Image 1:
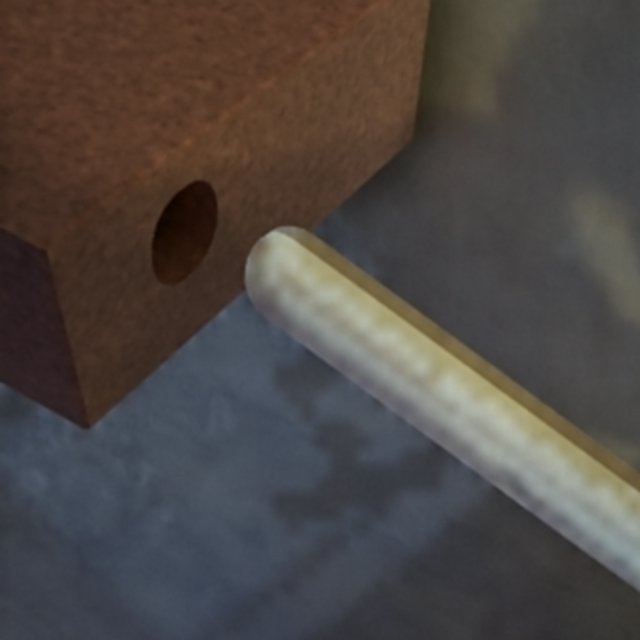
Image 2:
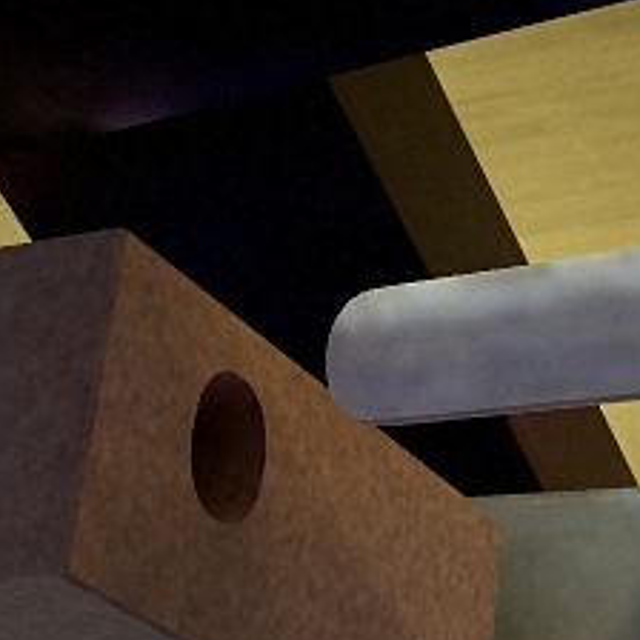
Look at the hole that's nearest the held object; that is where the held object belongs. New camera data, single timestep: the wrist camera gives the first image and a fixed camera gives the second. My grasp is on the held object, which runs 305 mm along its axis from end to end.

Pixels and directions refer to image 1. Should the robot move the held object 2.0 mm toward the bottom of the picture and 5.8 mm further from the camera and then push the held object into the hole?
Not yet. Tilt the held object's tail end 6 deg toward the top of the picture, pivoting on its leading end. Then make that move, and slide it straight in.

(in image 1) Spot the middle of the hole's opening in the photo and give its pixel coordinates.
(185, 234)

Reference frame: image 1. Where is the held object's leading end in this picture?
(259, 255)

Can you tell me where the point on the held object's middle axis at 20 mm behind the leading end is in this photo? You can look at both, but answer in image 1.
(411, 363)

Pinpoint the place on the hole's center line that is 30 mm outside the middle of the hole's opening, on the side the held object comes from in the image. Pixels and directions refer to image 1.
(418, 366)

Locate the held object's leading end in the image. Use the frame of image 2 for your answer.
(341, 361)

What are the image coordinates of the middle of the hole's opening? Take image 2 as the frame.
(229, 448)

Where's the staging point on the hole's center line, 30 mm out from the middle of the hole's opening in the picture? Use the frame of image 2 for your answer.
(562, 417)

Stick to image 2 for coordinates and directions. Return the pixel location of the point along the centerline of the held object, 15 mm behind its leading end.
(501, 341)

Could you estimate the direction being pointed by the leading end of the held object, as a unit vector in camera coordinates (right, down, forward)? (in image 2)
[-0.77, 0.10, 0.63]

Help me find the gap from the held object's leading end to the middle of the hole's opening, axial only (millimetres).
11.1

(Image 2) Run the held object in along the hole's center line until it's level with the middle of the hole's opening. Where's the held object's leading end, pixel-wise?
(226, 375)

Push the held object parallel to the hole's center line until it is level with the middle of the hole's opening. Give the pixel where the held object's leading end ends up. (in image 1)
(169, 204)

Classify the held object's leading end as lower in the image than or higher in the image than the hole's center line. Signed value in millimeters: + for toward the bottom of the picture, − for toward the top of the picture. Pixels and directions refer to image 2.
-6.1

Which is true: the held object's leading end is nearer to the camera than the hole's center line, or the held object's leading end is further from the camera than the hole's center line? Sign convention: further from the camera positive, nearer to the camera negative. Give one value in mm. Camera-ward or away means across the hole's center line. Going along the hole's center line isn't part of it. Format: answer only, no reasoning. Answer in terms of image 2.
0.8

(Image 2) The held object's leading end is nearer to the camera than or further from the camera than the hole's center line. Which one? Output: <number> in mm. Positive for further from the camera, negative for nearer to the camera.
0.8
